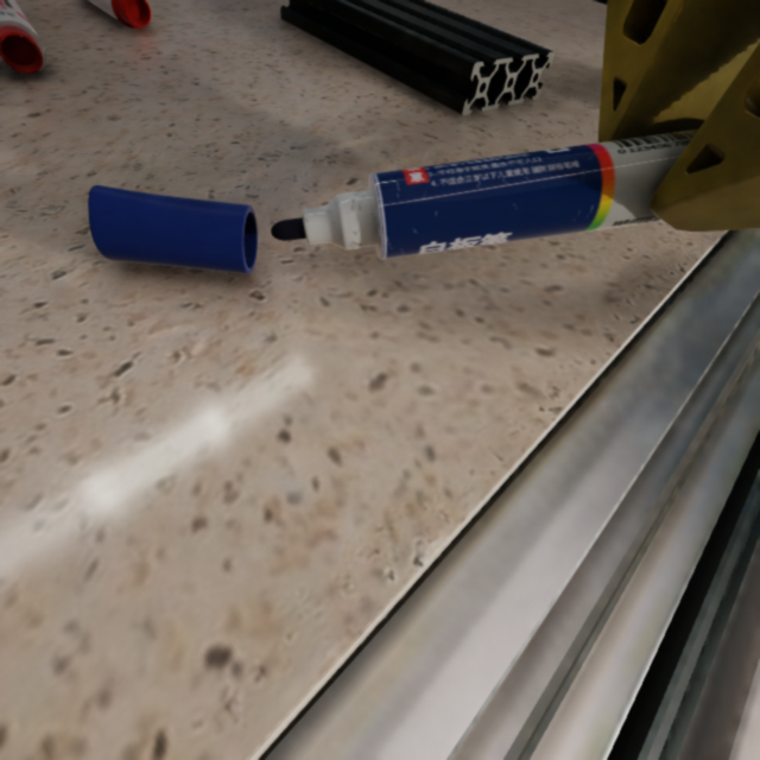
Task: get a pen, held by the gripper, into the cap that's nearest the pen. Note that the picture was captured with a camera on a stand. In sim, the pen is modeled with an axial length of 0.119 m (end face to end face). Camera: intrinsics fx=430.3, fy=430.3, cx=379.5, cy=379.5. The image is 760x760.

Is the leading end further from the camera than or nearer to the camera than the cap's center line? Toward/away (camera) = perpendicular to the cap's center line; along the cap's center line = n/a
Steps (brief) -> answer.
Leading end at (271, 232), cap at (250, 240)
Gap along the axis ≈ 5.3 mm
Pushed straight in, it lands at (246, 229)
Its miss has a component of 3.9 px nearer to the camera
Scale that way ≈ 1.04 px/mm
Offset = 3.9 / 1.04 = 3.8 mm
Final answer: Nearer
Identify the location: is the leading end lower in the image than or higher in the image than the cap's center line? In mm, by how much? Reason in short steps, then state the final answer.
Leading end at (271, 232), cap at (250, 240)
Gap along the axis ≈ 5.3 mm
Pushed straight in, it lands at (246, 229)
Its miss has a component of 10.3 px toward the top of the picture
Scale that way ≈ 4.57 px/mm
Offset = 10.3 / 4.57 = 2.3 mm
Final answer: 2.3 mm higher
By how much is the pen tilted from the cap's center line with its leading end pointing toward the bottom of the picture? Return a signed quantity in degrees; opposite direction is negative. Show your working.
Leading end at (271, 232)
50 mm back along its center line: (485, 203)
If it were straight, that would be at (486, 255)
The difference has a component of 52.9 px toward the top of the picture
At about 4.55 px/mm, that's 52.9 / 4.55 = 11.6 mm
Its back end leans asin(11.6 / 50) = 13° that way, so its leading end points toward the bottom of the picture
Final answer: 13
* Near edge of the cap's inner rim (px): (244, 240)
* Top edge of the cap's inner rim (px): (251, 212)
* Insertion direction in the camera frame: [-0.99, -0.08, -0.08]
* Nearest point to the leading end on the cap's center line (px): (273, 243)
